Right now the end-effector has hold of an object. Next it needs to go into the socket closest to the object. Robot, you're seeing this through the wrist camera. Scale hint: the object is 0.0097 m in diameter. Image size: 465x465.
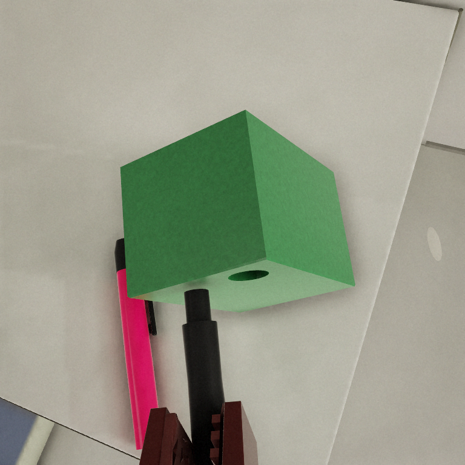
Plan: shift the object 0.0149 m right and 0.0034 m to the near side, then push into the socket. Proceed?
Yes. It's already straight, so go ahead.
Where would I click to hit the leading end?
(196, 291)
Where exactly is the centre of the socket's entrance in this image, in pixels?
(248, 275)
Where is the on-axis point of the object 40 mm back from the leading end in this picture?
(211, 445)
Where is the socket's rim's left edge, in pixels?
(227, 278)
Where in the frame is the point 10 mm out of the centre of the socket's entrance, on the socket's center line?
(253, 311)
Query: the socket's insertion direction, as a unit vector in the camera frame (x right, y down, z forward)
[-0.12, -0.94, 0.31]
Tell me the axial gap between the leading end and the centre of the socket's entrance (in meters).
0.0021 m
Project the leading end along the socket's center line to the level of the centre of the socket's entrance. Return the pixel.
(195, 284)
